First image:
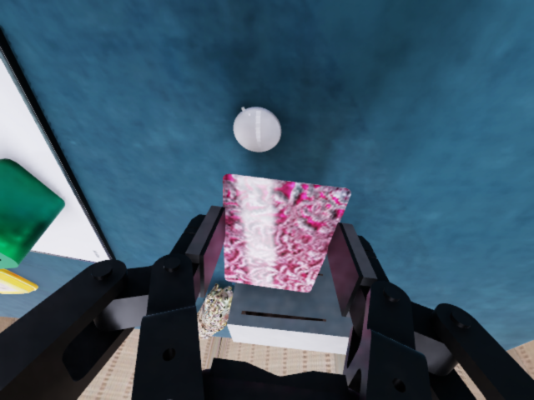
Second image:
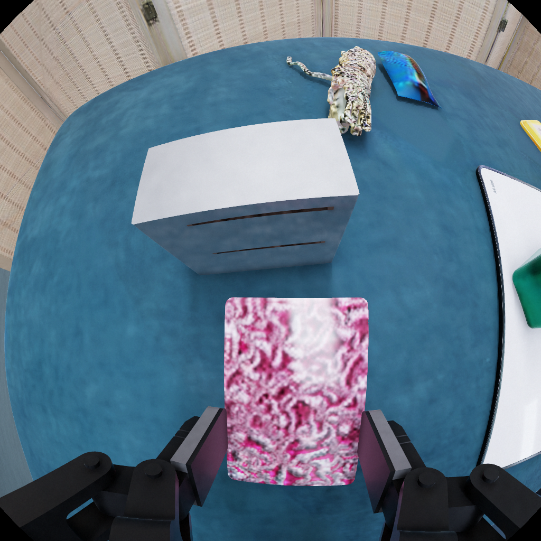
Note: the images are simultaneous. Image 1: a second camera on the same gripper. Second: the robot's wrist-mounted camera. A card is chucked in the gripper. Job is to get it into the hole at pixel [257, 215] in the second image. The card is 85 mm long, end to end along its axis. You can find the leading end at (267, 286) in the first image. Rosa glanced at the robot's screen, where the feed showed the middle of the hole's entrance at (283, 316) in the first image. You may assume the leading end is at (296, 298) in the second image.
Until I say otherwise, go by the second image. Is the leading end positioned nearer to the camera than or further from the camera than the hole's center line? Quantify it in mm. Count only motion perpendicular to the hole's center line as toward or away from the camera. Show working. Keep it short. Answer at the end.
The second image: leading end at (296, 298), hole at (257, 215)
The first image: leading end at (267, 286), hole at (283, 316)
Let g be the gap along the axis, d the offset away from the second image's camera, and s the offset to the right in the second image
s ≈ 12.8 mm
In the second image it looks 31.8 mm out along the axis: 0.87 g + 0.49 d - 0.04 s = 31.8
In the first image it looks 15.4 mm out along the axis: 0.32 g + 0.95 d - 0.04 s = 15.4
Solving: g = 34.2 mm, d = 5.2 mm
=> 5.2 mm further
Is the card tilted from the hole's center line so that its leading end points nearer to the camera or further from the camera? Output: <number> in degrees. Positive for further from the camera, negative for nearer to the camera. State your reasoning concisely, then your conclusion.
If it were straight, the card would be seen about 80° from end-on
It's seen about 86° from end-on
Its rear end leans 86 - 80 = 6° further from the camera, so its leading end points nearer to the camera
=> -6
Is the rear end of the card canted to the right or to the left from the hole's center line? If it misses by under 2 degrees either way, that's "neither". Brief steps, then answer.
Leading end at (296, 298)
50 mm back along its center line: (293, 420)
If it were straight, that would be at (306, 425)
The difference has a component of 11.6 px to the left
At about 2.58 px/mm, that's 11.6 / 2.58 = 4.5 mm
Its rear end leans asin(4.5 / 50) = 5° that way, so its leading end points to the right
=> Left
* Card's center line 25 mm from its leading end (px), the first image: (271, 264)
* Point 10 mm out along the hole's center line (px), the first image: (284, 311)
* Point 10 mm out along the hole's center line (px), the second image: (259, 237)
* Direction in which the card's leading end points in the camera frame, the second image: [0.02, -0.98, 0.17]
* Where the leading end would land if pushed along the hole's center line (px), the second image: (288, 219)
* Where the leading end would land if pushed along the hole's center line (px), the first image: (267, 306)
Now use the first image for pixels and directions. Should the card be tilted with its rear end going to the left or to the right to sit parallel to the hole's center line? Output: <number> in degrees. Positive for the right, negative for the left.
-6
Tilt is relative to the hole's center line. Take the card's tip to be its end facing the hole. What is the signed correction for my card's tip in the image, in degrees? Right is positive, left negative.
6°
